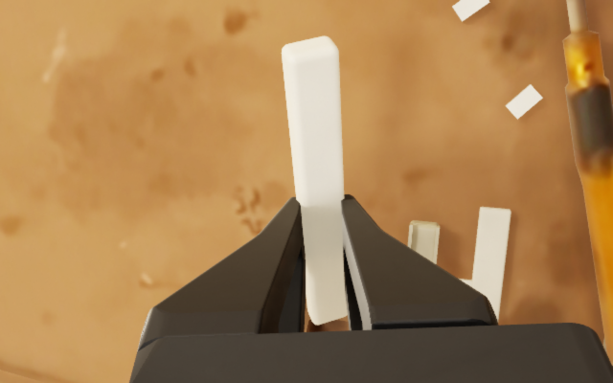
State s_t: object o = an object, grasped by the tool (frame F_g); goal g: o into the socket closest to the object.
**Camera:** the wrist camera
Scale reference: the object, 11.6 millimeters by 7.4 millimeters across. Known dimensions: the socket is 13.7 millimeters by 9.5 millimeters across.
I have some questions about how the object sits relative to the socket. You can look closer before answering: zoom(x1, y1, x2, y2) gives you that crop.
zoom(250, 193, 440, 383)
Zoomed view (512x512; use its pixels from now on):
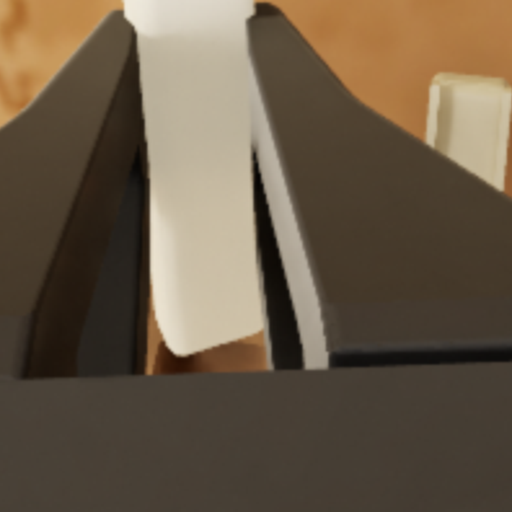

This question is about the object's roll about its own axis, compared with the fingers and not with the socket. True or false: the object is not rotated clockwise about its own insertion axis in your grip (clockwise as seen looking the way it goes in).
True

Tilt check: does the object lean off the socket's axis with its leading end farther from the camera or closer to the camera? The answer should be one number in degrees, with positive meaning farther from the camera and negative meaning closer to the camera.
-1

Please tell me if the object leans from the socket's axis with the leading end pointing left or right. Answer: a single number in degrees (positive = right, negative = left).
1

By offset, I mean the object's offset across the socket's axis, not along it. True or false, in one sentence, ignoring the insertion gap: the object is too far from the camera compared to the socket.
False, it is not too far from the camera.

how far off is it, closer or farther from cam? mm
closer, 3.4 mm
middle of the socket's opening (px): [210, 371]

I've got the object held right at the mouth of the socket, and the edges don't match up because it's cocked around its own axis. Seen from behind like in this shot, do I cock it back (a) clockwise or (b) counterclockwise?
a

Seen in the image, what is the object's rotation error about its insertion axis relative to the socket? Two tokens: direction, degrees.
anticlockwise 29
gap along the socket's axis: 13.2 mm

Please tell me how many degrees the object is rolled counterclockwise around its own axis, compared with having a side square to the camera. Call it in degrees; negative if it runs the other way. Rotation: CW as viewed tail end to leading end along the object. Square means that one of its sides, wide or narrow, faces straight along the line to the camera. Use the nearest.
16
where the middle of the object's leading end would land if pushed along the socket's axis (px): [213, 395]
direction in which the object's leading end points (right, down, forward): [0.07, 0.75, 0.66]
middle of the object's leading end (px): [211, 326]
